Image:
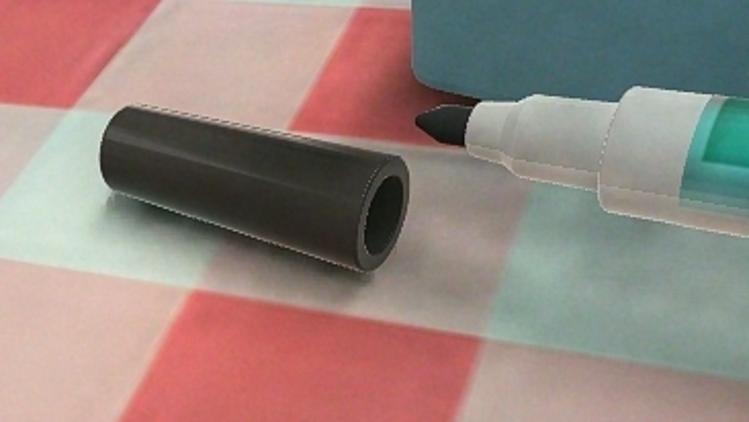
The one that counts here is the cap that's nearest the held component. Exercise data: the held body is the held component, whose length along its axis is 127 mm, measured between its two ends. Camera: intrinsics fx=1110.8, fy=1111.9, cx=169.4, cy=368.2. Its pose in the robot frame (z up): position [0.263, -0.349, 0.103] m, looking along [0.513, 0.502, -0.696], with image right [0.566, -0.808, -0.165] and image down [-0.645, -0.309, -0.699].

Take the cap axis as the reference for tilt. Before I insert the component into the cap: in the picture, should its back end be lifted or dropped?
Dropped
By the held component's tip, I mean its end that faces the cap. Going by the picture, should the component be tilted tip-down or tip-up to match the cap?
tip-up
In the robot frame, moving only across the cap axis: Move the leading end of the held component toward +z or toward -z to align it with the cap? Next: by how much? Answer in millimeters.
9.9 mm -z
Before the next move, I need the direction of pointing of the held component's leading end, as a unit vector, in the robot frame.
[-0.02, 1.00, -0.06]
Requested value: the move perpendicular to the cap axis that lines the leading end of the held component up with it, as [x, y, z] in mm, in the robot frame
[-8.6, 0.0, -9.9]
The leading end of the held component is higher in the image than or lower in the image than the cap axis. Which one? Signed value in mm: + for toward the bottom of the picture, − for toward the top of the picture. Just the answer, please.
-13.1
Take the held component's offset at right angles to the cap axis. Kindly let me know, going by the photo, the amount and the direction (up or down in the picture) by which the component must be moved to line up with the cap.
Down, 13.1 mm
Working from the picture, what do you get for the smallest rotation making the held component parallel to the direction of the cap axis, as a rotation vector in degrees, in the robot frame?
[4, 0, -1]
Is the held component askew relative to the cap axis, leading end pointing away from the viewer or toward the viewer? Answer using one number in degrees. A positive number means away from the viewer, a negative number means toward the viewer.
2
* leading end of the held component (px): (416, 119)
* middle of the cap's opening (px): (384, 215)
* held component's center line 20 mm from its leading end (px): (566, 141)
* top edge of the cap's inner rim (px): (395, 175)
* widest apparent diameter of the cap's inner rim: 82 px
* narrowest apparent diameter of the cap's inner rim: 31 px
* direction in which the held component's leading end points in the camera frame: [-0.80, -0.26, 0.54]
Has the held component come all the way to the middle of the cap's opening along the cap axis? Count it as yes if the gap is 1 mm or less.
yes
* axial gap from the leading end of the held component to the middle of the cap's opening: 0.6 mm
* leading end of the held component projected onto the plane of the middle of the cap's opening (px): (412, 118)
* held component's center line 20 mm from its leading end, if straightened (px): (564, 151)
